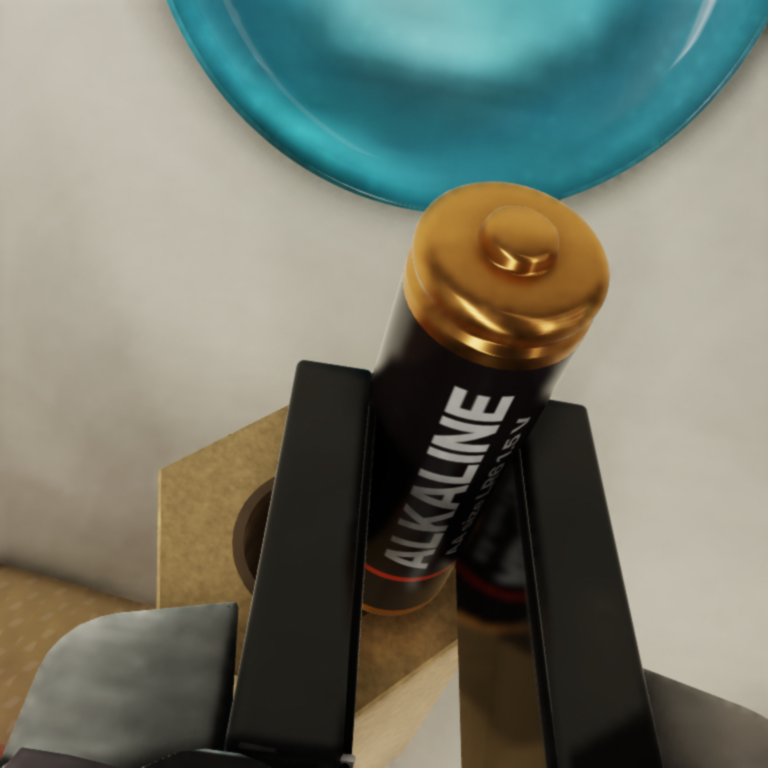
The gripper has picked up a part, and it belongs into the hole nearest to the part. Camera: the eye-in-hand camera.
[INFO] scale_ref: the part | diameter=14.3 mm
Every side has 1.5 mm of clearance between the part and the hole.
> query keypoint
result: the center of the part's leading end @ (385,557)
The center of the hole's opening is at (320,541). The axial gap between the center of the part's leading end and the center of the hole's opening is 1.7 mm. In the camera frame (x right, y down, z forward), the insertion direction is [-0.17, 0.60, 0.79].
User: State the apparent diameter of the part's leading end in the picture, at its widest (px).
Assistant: 127
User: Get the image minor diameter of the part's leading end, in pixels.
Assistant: 115
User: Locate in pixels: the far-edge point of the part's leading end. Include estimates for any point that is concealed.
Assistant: (400,503)
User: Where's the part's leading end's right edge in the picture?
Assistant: (446,577)
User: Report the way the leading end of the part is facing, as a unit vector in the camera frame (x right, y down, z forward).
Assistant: [-0.18, 0.59, 0.79]
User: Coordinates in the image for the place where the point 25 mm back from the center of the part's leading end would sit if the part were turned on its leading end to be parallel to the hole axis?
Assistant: (432,431)
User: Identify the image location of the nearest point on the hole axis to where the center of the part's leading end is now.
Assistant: (322,534)
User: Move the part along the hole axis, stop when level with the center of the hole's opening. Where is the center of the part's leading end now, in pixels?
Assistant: (382,564)
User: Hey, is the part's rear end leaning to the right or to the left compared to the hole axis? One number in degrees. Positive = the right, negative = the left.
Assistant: 1
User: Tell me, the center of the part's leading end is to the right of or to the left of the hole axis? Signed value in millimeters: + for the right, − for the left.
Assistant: 7.4
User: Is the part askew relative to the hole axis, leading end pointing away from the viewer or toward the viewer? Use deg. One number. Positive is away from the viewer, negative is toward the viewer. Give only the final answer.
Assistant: 0
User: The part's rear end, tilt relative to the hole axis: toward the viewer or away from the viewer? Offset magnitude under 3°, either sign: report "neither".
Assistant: neither
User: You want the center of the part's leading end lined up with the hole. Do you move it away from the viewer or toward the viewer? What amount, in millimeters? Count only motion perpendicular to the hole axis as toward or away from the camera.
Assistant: 0.4 mm away
